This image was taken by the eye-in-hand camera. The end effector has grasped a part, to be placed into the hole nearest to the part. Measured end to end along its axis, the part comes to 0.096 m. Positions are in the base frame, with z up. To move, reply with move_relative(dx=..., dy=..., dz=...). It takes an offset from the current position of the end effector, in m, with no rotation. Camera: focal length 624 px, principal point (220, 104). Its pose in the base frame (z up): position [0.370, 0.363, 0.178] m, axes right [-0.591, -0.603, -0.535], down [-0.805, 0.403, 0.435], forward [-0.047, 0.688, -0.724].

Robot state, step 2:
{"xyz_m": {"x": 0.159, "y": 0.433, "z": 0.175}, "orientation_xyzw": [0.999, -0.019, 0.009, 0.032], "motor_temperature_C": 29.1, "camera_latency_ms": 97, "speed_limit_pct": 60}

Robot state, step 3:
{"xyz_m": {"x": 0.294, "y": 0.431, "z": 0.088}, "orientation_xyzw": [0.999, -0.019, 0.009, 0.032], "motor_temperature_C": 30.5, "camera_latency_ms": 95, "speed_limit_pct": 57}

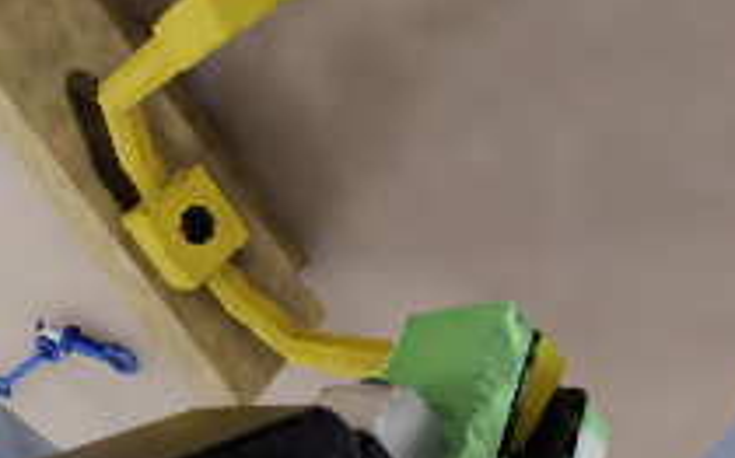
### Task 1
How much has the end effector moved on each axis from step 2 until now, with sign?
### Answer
{"x": 0.135, "y": -0.002, "z": -0.087}
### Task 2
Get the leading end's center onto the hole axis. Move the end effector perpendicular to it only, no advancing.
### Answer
move_relative(dx=0.015, dy=-0.001, dz=-0.004)
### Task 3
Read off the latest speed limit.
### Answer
57%
